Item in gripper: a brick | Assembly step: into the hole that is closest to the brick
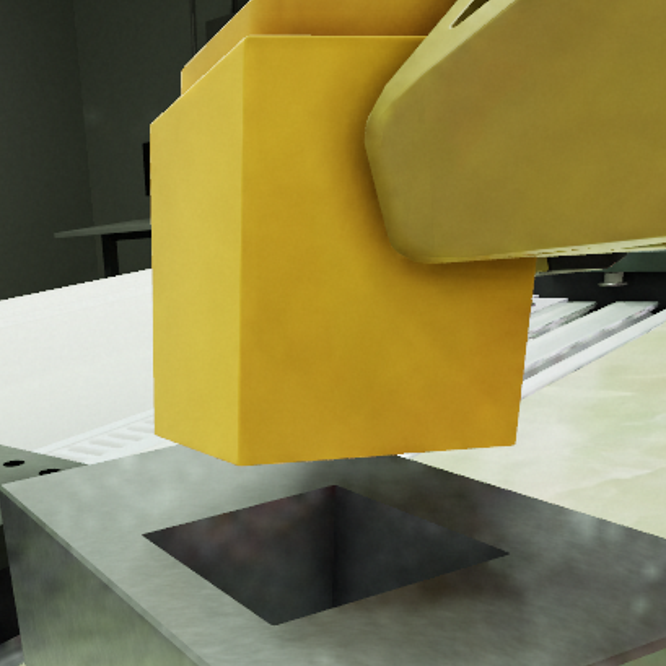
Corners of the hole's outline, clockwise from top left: x=140, y=534, x=334, y=484, x=511, y=553, x=272, y=626
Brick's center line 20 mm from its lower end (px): x=320, y=266
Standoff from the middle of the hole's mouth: 12.9 mm

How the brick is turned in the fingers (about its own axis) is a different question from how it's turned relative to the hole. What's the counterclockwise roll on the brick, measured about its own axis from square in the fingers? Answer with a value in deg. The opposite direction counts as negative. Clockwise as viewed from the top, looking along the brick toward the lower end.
-11

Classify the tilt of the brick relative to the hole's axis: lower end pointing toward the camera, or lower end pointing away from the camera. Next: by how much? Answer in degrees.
Toward, 9°

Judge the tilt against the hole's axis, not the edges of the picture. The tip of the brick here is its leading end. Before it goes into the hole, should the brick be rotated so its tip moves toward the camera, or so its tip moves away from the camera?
It should be rotated so its tip moves away from the camera.
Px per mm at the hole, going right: 8.2

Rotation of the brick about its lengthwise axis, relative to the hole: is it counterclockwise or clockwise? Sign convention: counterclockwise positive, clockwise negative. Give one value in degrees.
-10
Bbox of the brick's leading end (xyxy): [153, 420, 517, 467]

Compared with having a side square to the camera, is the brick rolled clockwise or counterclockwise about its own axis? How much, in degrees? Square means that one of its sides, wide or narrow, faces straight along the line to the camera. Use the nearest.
Counterclockwise, 26°
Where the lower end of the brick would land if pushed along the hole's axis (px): x=311, y=536

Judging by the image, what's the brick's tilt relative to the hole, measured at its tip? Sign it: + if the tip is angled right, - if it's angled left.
-2°
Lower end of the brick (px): x=312, y=439
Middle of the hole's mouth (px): x=309, y=543

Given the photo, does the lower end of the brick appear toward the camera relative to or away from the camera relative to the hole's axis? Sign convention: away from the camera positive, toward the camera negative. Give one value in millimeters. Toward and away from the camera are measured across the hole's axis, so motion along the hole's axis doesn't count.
2.2
